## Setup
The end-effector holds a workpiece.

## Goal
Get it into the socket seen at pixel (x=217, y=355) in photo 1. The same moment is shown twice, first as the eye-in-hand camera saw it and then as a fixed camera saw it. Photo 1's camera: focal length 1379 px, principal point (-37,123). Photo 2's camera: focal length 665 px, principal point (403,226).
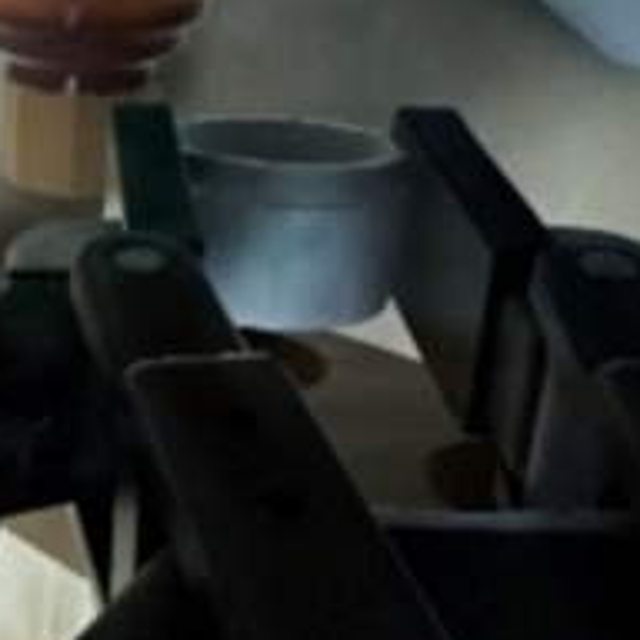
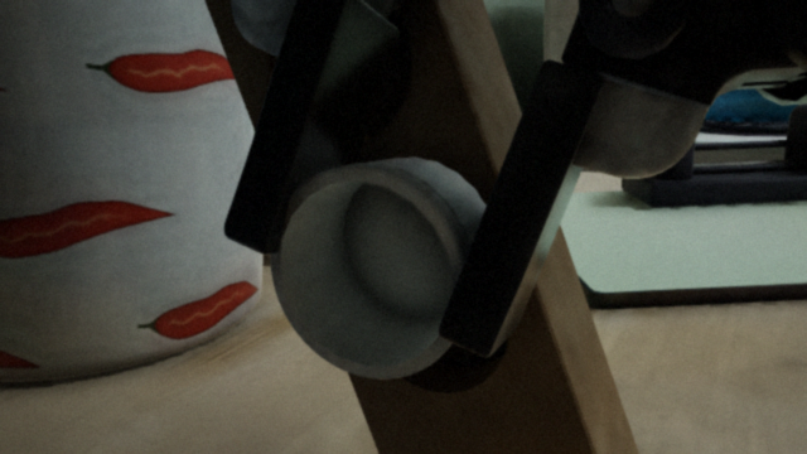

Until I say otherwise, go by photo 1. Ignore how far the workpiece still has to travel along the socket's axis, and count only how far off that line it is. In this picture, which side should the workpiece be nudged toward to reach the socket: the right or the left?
It should be nudged toward the left.

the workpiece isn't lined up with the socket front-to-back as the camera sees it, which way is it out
forward, toward the camera
